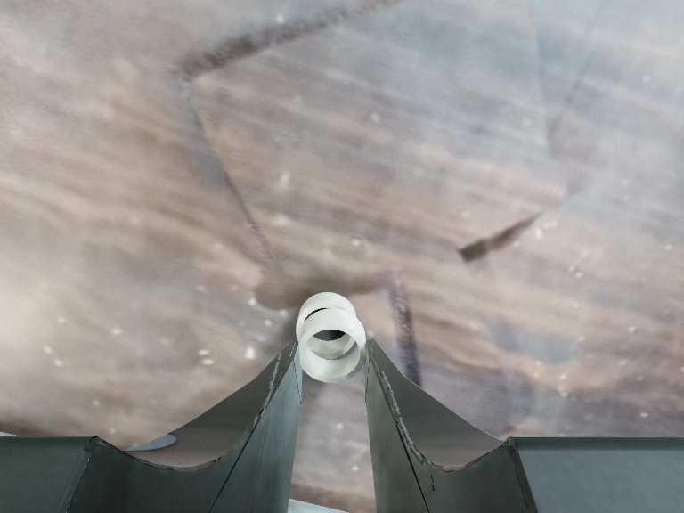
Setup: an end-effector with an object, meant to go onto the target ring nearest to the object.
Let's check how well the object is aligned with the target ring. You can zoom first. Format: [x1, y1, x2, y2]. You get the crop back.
[270, 250, 410, 390]
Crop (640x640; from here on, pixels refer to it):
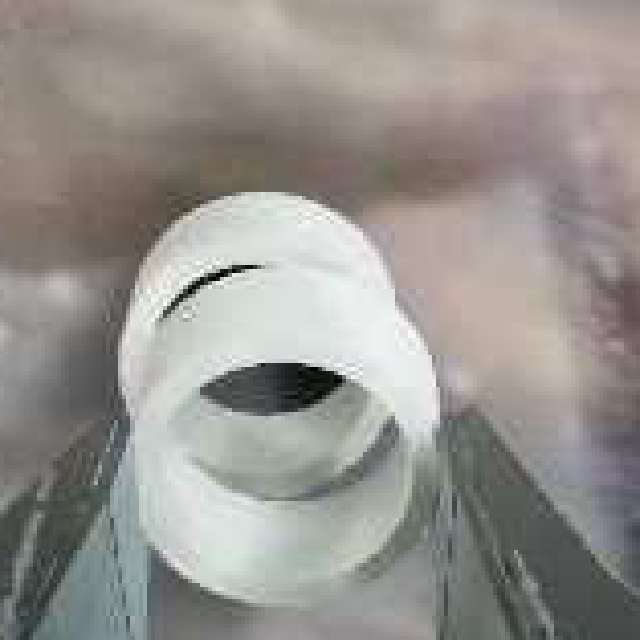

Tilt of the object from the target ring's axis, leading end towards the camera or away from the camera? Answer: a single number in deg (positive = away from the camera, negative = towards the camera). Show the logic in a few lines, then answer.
If it were straight, the object would be seen about 25° from end-on
It's seen about 31° from end-on
Its rear end leans 31 - 25 = 6° away from the camera, so its leading end points towards the camera
Final answer: -6

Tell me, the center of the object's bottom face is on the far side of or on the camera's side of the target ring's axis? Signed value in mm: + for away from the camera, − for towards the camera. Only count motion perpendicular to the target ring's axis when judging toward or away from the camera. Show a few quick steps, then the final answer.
Leading end at (286, 398), target ring at (258, 370)
Gap along the axis ≈ 9.6 mm
Pushed straight on, it lands at (290, 344)
Its miss has a component of 29.0 px towards the camera
Scale that way ≈ 12.38 px/mm
Offset = 29.0 / 12.38 = 2.3 mm
Final answer: -2.3
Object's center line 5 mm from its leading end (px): (284, 436)
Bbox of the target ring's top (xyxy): [117, 237, 398, 498]
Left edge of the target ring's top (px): (117, 359)
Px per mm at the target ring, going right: 13.3
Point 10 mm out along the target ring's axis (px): (252, 428)
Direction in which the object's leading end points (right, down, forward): [0.01, -0.36, 0.93]
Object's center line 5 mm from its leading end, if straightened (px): (284, 429)
